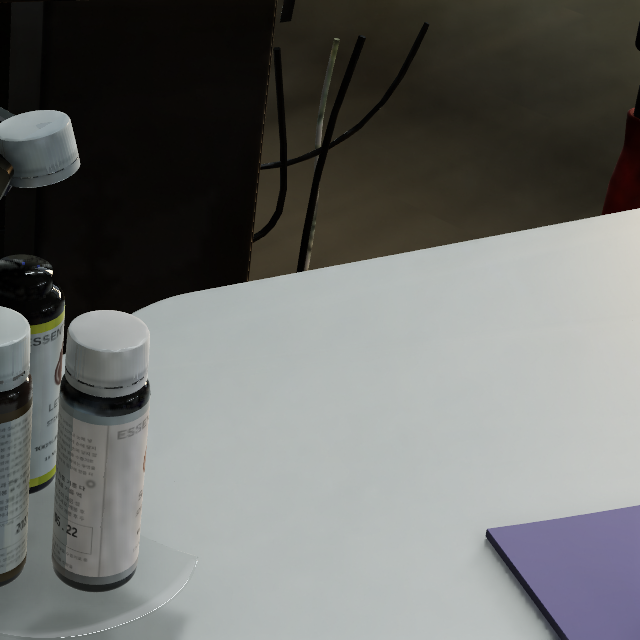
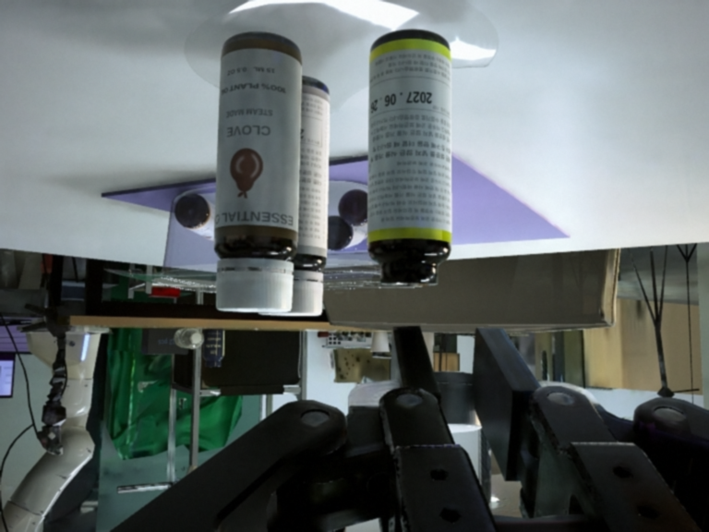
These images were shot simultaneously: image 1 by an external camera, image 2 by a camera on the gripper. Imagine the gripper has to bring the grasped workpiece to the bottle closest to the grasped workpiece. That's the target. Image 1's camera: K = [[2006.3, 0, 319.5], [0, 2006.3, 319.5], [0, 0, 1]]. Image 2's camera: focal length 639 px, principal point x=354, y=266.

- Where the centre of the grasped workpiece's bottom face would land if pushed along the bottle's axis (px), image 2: x=440, y=284
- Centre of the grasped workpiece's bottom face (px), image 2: x=440, y=378
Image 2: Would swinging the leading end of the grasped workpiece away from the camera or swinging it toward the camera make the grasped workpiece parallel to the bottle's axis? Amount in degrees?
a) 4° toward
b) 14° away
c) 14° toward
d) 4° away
c
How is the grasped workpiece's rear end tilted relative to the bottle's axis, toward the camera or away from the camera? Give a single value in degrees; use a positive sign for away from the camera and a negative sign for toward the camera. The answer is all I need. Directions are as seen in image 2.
-14
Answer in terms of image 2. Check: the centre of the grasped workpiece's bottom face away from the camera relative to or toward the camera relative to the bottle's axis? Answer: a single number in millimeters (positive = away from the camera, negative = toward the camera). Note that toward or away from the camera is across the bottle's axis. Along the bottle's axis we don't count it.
2.7
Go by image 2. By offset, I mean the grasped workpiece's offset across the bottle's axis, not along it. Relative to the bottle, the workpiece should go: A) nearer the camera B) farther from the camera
A
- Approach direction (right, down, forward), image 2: [0.01, -0.99, 0.11]
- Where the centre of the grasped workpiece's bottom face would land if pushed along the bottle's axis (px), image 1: x=38, y=254
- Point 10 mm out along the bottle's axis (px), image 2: x=408, y=319
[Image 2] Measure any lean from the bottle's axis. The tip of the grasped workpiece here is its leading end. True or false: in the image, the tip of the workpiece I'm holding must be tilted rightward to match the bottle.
True
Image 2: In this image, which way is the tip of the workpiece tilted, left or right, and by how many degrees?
Left, 2 degrees
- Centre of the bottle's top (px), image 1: x=23, y=268
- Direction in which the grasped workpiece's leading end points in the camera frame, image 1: [0.13, 0.87, 0.47]
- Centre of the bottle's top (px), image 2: x=409, y=283
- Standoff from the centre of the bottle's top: 26.1 mm
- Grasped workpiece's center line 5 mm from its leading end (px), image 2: x=441, y=396
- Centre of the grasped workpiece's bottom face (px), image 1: x=41, y=171
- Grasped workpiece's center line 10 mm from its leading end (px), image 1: x=34, y=137
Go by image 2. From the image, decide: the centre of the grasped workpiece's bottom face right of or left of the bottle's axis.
Right
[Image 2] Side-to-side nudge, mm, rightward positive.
-8.9 mm
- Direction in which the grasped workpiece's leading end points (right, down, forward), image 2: [0.00, -0.94, 0.35]
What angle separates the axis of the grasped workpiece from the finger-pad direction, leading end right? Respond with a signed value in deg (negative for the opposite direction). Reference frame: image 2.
1
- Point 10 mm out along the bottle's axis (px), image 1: x=24, y=237
